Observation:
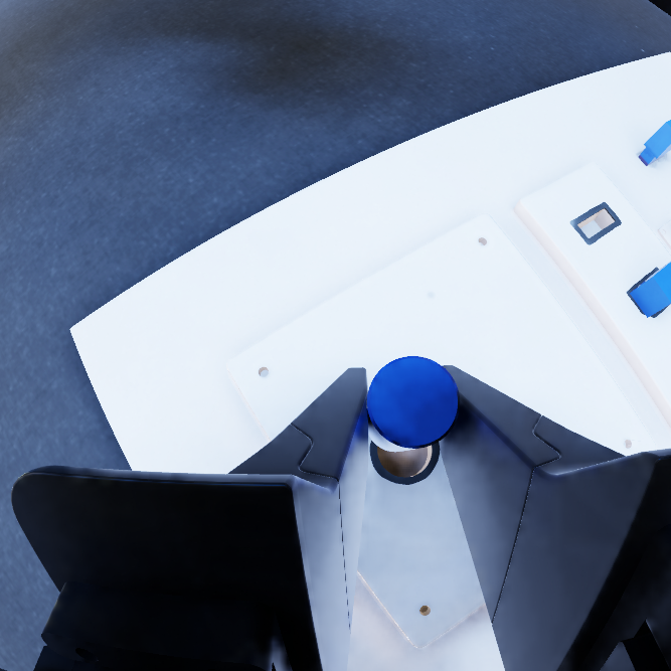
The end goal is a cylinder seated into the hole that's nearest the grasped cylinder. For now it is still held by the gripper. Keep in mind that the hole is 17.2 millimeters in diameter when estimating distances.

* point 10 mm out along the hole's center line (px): x=409, y=447
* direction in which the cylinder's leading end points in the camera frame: [-0.05, 0.21, 0.98]
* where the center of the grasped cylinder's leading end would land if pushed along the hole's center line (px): x=388, y=430

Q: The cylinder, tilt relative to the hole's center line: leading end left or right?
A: right

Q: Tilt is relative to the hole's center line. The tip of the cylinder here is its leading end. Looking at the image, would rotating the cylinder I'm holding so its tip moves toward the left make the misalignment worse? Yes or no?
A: No
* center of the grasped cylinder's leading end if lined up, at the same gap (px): x=413, y=444

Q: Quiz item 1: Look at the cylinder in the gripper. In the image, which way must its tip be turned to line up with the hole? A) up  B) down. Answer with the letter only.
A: B

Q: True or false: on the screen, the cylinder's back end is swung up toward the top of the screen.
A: False
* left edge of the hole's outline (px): x=377, y=449
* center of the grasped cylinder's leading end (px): x=395, y=422
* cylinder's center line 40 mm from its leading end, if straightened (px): x=419, y=393
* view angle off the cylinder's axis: 5.6°

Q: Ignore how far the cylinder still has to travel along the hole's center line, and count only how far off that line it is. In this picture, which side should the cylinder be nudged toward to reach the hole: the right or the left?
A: It should be nudged toward the right.

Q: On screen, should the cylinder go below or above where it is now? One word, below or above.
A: below

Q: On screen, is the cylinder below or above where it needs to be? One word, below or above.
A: above
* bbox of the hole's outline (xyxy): [377, 422, 432, 477]
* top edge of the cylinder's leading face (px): x=395, y=393
